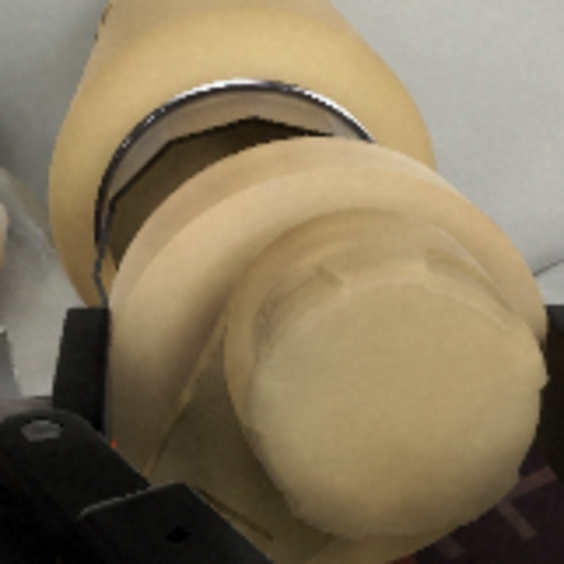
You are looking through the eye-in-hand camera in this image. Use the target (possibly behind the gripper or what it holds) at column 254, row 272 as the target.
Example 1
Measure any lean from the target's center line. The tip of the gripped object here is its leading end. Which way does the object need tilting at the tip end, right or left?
Right
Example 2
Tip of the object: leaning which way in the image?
Left
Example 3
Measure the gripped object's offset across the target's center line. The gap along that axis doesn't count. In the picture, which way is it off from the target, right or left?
right
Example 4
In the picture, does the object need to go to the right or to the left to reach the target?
It needs to go to the left.
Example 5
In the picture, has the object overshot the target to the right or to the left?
It has overshot to the right.
